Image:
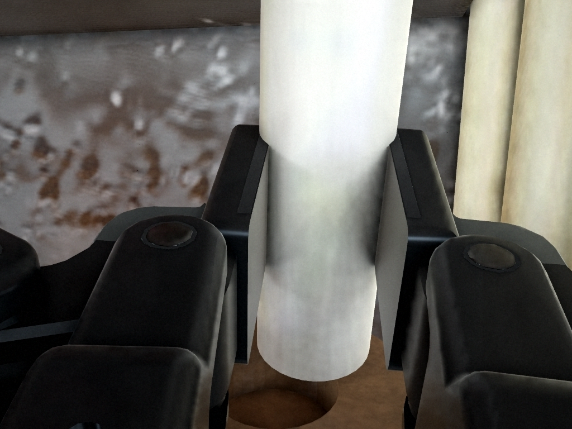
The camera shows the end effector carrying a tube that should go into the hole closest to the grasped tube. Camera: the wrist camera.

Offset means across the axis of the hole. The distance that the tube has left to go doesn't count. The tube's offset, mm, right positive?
7.5 mm
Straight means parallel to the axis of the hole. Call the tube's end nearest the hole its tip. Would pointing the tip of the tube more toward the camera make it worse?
No
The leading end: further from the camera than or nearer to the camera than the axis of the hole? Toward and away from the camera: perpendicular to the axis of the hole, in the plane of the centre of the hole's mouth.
Nearer
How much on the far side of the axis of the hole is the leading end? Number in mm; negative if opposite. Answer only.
-3.2
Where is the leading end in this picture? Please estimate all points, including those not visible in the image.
(312, 343)
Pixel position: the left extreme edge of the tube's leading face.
(256, 340)
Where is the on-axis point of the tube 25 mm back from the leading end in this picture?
(320, 233)
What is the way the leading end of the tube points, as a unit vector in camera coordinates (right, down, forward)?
[-0.03, 0.88, 0.47]
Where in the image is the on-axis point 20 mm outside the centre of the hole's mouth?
(276, 301)
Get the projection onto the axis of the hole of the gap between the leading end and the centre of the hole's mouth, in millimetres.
12.7
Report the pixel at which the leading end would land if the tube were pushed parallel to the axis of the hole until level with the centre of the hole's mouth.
(310, 396)
